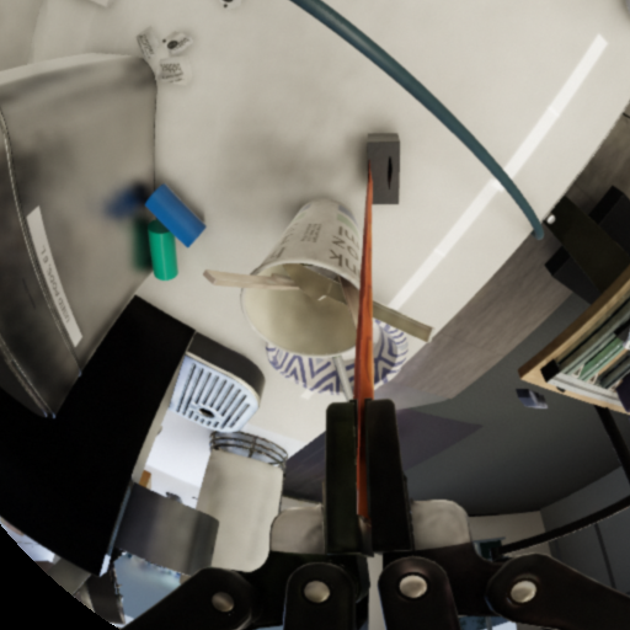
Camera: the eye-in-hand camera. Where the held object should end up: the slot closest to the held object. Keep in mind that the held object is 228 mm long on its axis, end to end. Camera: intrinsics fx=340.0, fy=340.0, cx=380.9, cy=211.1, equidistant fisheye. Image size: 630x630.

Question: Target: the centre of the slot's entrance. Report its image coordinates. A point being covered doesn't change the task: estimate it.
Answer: x=390, y=173
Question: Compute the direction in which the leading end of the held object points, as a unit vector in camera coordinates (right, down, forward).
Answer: [-0.02, -0.42, 0.91]
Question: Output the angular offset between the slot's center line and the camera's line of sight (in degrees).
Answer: 20 deg
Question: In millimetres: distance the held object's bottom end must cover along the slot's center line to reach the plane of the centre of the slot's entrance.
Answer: Hard to tell from this far: probably 0 to 25 mm. A closer look would settle it.
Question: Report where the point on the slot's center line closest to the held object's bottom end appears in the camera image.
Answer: x=390, y=174
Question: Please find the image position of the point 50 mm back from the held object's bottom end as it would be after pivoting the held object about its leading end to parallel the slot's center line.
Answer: x=369, y=203
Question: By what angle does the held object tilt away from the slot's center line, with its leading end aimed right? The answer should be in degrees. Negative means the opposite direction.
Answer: 0
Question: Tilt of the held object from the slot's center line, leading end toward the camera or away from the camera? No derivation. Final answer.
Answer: away
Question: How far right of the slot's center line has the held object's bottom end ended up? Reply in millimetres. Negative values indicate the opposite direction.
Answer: -15.3
